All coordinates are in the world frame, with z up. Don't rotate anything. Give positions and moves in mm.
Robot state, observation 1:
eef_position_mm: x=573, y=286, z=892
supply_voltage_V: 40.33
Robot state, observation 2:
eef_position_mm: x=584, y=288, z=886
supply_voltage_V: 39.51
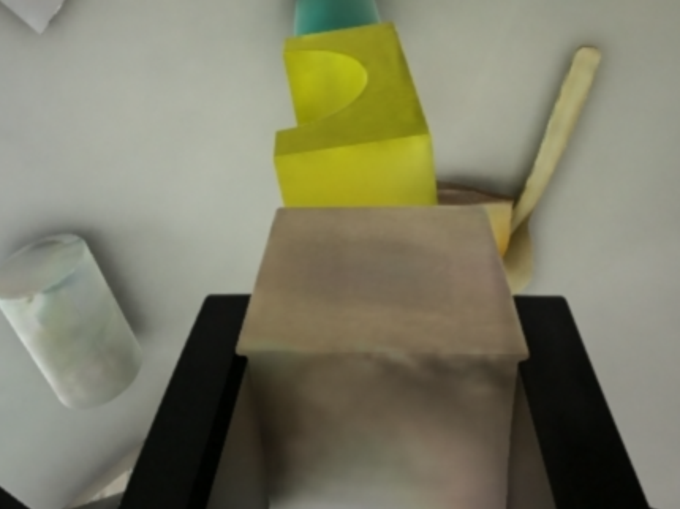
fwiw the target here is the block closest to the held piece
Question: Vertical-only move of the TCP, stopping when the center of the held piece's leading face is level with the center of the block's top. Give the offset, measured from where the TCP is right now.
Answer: x=0, y=0, z=-32
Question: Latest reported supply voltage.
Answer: 39.51 V
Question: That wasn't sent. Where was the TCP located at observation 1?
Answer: x=573, y=286, z=892
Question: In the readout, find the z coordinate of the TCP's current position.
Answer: 886
